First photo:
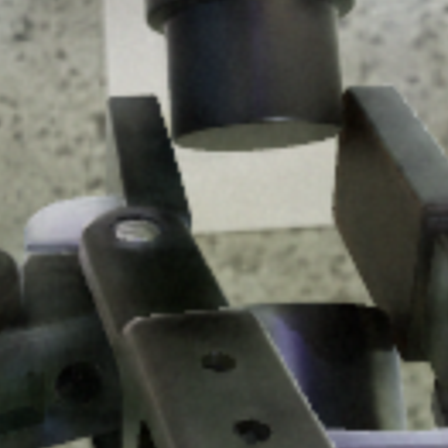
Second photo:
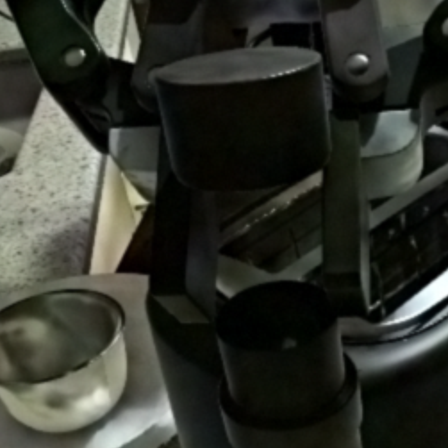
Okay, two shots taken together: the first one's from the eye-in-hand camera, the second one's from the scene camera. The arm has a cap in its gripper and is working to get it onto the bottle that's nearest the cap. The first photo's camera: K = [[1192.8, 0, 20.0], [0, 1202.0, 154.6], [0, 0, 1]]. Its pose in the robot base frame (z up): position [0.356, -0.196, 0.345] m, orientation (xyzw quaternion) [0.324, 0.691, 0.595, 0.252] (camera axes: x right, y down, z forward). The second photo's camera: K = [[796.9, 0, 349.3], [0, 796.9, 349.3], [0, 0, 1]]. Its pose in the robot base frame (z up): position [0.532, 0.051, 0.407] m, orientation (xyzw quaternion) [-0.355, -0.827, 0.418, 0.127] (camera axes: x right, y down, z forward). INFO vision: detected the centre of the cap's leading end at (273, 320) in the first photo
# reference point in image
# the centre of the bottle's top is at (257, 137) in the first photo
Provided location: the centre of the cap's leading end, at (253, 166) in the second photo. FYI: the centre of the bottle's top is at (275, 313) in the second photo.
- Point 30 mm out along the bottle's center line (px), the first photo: (272, 351)
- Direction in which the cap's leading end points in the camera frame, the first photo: [-0.02, -0.96, 0.29]
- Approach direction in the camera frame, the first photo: [-0.04, -0.99, 0.17]
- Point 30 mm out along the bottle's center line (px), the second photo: (250, 175)
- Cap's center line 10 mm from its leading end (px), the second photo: (245, 113)
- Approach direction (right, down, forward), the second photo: [0.09, 0.78, 0.62]
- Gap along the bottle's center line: 26.1 mm
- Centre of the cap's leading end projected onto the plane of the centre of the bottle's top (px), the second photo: (273, 280)
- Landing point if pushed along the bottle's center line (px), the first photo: (258, 122)

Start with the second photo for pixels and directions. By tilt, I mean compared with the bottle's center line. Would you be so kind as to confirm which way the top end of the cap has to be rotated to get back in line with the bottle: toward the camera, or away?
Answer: Toward

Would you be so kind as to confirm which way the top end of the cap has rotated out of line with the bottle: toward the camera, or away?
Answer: Away

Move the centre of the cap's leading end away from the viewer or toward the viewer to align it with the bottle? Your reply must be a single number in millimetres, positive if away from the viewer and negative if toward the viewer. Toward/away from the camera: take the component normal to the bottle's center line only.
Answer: -12.0

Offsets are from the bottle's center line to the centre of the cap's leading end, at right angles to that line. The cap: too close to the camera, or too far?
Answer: Too far

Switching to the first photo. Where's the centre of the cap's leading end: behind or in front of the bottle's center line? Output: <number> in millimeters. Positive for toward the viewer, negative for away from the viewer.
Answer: 12.0

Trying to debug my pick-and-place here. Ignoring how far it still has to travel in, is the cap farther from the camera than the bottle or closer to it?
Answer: Closer
